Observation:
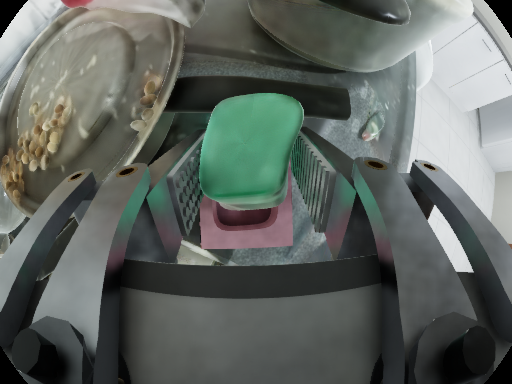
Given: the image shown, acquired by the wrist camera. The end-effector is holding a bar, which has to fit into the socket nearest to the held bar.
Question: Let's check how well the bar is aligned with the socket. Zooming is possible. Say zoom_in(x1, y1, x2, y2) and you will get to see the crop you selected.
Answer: zoom_in(130, 50, 320, 240)
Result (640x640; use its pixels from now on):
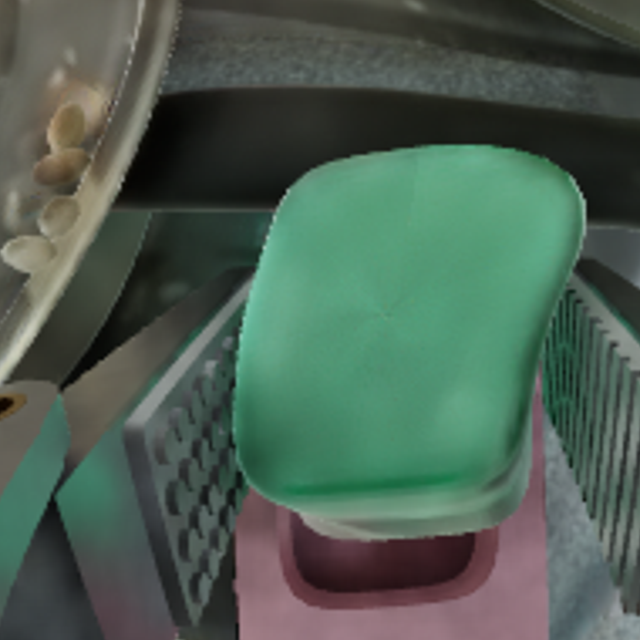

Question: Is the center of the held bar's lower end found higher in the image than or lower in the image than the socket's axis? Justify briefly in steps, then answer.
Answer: Leading end at (411, 398), socket at (390, 477)
Gap along the axis ≈ 19.7 mm
Pushed straight in, it lands at (403, 413)
Its miss has a component of 64.1 px up in the image
Scale that way ≈ 5.13 px/mm
Offset = 64.1 / 5.13 = 12.5 mm
Answer: higher

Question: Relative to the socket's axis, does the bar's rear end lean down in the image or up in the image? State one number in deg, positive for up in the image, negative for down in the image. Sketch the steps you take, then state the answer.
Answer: Leading end at (411, 398)
30 mm back along its center line: (408, 345)
If it were straight, that would be at (430, 361)
The difference has a component of 16.3 px up in the image
At about 7.8 px/mm, that's 16.3 / 7.8 = 2.1 mm
Its rear end leans asin(2.1 / 30) = 4° that way, so its leading end points down in the image
Answer: 4

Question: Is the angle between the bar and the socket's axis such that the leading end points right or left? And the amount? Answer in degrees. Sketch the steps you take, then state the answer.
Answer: Leading end at (411, 398)
30 mm back along its center line: (408, 345)
If it were straight, that would be at (430, 361)
The difference has a component of 21.5 px left
At about 8.0 px/mm, that's 21.5 / 8.0 = 2.7 mm
Its rear end leans asin(2.7 / 30) = 5° that way, so its leading end points right
Answer: 5 degrees right

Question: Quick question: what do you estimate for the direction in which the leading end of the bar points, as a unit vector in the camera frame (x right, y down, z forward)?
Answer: [-0.01, 0.11, 0.99]
